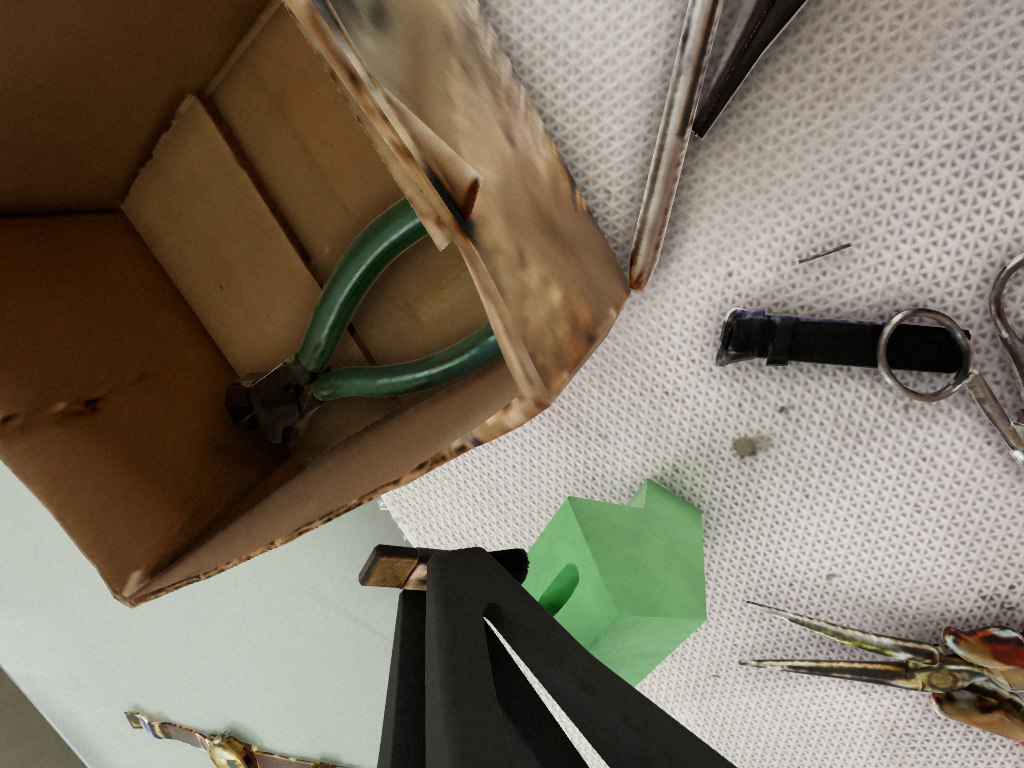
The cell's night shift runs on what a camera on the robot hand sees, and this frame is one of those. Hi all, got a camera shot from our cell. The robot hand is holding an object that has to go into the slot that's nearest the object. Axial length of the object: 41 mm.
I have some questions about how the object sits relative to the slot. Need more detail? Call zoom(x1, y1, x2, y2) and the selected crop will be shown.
zoom(320, 418, 670, 768)
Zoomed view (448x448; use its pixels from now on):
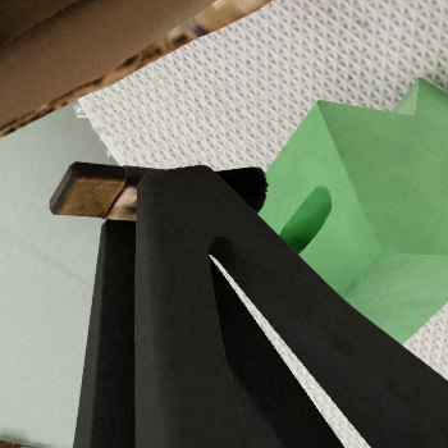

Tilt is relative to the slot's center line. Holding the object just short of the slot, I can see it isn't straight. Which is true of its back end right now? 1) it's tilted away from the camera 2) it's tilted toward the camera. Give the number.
2

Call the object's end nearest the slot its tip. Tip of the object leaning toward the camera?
No

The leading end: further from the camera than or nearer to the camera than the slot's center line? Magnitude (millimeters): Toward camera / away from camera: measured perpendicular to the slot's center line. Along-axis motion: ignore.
nearer, 7 mm

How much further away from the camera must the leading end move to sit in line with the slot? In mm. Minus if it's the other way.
7

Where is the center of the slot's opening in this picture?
(303, 225)

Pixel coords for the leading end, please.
(257, 204)

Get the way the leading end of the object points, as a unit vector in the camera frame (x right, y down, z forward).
[0.84, 0.25, 0.49]

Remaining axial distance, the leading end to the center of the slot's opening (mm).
16 mm

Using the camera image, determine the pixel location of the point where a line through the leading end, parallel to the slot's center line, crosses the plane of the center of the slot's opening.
(322, 209)

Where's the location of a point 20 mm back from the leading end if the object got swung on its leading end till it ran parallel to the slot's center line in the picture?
(166, 196)

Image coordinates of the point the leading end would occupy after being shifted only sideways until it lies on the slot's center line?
(239, 220)
